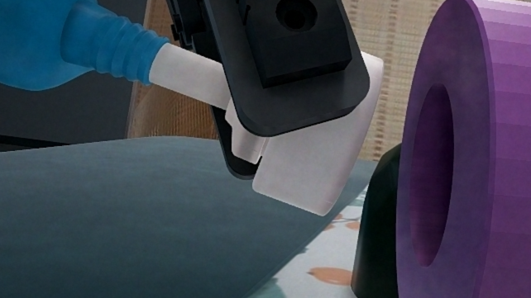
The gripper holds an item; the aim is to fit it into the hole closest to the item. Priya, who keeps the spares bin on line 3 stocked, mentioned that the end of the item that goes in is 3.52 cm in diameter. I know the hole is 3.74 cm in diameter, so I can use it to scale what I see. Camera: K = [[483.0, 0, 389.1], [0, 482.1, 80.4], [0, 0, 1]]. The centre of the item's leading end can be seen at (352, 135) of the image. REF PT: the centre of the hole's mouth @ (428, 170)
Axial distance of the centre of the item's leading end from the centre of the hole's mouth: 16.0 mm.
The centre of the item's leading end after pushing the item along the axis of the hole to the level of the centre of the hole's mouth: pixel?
(425, 143)

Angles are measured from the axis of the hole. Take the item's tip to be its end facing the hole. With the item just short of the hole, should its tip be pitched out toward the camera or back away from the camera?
Out toward the camera

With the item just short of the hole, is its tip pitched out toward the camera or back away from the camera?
Back away from the camera

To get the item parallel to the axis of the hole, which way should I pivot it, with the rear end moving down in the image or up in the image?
down

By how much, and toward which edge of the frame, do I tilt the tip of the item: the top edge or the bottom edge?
14.3° toward the top edge

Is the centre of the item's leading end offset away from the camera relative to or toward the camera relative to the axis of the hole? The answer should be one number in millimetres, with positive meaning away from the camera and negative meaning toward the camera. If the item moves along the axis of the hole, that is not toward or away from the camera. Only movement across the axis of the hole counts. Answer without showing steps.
5

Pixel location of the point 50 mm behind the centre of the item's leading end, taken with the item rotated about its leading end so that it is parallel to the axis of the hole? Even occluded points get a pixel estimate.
(104, 109)

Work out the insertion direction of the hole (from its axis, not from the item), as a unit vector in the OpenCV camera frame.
[0.98, 0.12, 0.13]

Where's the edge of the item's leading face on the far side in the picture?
(342, 135)

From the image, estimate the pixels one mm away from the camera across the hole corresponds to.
1.1

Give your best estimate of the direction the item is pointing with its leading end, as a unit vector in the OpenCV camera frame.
[0.91, 0.37, 0.17]

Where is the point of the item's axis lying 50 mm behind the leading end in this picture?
(116, 46)

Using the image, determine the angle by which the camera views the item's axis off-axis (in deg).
81.8°

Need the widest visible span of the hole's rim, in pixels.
186 px

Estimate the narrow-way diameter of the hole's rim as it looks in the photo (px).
42 px

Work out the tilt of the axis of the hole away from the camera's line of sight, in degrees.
77.0°
